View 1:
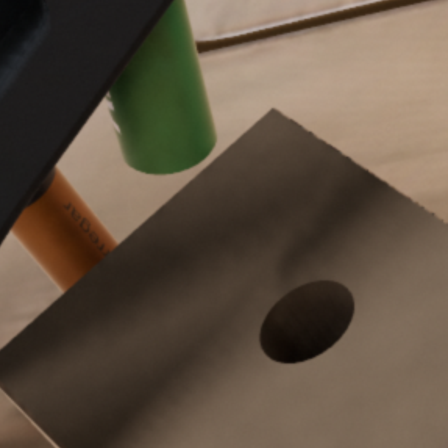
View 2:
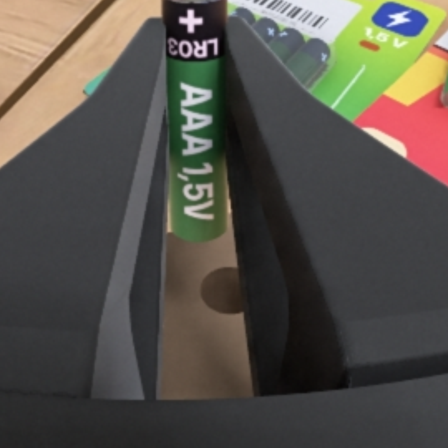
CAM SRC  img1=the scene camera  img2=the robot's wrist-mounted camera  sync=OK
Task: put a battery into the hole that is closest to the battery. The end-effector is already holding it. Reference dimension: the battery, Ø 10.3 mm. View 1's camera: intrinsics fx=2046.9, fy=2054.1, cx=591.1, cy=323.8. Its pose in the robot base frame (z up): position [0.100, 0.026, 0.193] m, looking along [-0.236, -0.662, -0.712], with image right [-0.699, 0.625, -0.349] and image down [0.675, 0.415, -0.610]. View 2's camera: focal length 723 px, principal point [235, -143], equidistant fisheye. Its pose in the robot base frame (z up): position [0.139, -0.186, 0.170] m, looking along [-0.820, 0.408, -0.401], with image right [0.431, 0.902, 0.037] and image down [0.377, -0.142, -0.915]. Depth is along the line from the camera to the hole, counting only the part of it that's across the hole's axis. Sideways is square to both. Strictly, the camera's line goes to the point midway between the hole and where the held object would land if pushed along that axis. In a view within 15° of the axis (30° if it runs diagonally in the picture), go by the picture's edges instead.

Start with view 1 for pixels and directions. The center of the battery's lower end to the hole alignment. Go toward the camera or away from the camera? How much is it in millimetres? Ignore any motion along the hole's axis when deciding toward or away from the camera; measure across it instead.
toward, 6.5 mm
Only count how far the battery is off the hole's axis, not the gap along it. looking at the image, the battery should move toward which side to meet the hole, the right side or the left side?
the right side
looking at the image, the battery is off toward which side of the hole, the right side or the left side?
the left side
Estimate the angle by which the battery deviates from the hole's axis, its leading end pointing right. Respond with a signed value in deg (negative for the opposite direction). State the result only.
-18
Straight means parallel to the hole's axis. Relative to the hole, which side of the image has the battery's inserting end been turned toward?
Left
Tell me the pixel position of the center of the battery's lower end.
[170, 147]
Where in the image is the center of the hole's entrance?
[306, 321]
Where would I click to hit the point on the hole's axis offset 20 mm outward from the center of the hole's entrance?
[222, 205]
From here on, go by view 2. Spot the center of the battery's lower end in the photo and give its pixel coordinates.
[199, 227]
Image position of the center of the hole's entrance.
[229, 290]
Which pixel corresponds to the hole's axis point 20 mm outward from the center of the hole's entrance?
[233, 234]
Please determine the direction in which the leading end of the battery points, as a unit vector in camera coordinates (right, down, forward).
[0.00, 0.99, 0.11]
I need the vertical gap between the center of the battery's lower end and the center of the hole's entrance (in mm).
25.3 mm
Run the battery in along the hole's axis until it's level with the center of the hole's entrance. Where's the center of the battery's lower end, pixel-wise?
[198, 299]
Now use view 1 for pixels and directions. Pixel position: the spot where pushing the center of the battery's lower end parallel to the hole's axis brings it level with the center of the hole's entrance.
[278, 295]
